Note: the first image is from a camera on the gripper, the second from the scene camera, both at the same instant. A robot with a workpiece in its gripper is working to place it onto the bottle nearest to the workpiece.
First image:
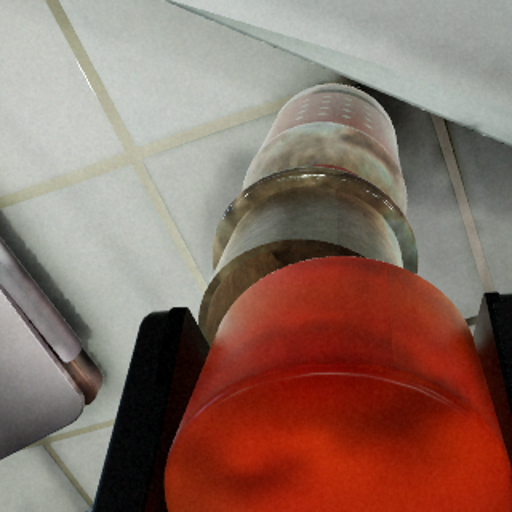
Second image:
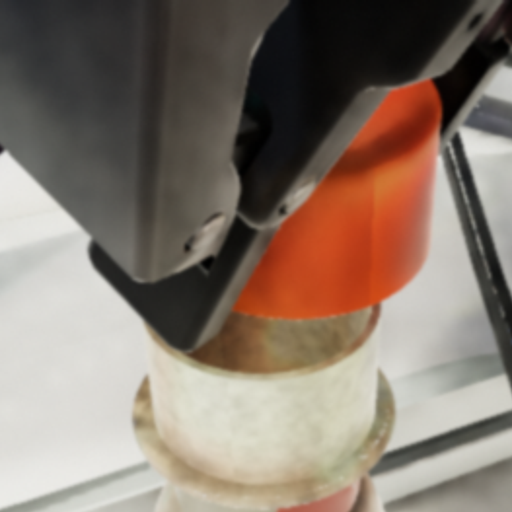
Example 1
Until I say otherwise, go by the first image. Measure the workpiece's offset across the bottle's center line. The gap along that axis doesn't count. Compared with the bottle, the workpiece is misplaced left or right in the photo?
Right
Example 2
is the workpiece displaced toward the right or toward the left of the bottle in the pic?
toward the right
